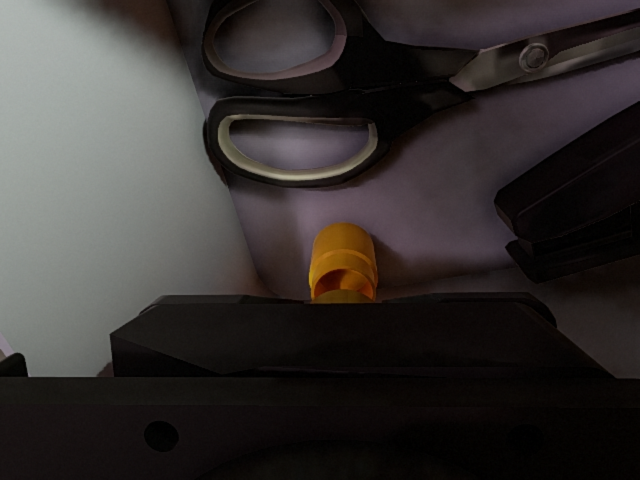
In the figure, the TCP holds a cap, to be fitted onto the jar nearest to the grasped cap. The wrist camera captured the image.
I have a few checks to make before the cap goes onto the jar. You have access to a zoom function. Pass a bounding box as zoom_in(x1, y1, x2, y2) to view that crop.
zoom_in(250, 230, 420, 400)
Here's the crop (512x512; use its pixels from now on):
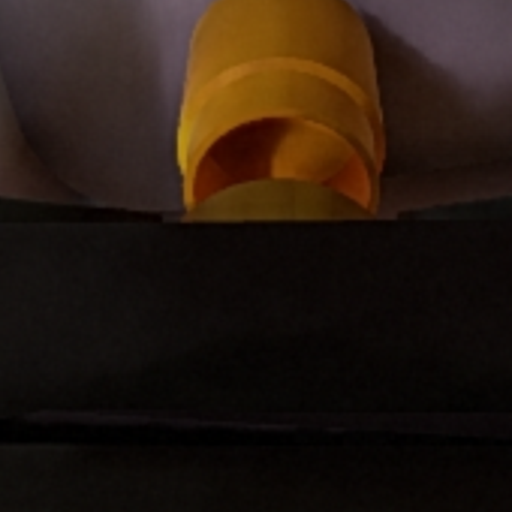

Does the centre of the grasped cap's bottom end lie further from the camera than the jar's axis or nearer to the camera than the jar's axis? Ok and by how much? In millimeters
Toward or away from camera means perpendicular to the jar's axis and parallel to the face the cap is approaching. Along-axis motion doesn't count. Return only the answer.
further, 0.4 mm

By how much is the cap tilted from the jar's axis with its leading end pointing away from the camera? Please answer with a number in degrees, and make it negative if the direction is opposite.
+9

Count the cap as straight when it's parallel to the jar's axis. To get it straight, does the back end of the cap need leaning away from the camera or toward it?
Away from the camera
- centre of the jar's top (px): (280, 192)
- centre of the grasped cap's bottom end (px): (279, 295)
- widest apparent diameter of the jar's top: 196 px
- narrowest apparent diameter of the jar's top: 163 px
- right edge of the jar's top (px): (380, 192)
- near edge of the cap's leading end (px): (279, 178)
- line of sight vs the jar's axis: 34 degrees
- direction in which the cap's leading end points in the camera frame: [0.05, -0.31, 0.95]

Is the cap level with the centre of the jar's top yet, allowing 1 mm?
no
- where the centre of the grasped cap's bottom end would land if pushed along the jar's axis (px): (279, 194)
